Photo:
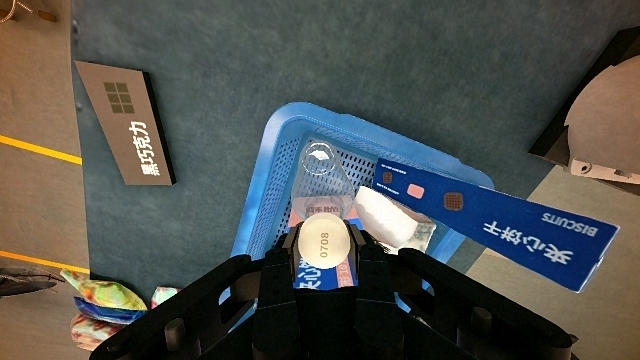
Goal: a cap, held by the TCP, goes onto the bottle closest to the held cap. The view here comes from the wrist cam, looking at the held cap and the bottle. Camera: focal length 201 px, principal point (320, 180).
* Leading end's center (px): (323, 234)
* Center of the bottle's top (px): (324, 218)
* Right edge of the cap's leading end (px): (347, 232)
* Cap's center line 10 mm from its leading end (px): (324, 240)
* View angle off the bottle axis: 33 deg
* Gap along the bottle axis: 0.70 cm
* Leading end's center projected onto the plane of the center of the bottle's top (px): (323, 229)
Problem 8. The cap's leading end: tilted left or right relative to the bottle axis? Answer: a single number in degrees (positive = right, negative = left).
0
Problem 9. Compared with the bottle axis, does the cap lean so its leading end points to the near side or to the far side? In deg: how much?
13 deg to the far side
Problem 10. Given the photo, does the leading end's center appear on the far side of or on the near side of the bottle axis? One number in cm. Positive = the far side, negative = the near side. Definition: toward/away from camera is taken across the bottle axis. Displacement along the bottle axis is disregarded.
0.96
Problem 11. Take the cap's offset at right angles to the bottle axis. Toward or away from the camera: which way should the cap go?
Toward the camera
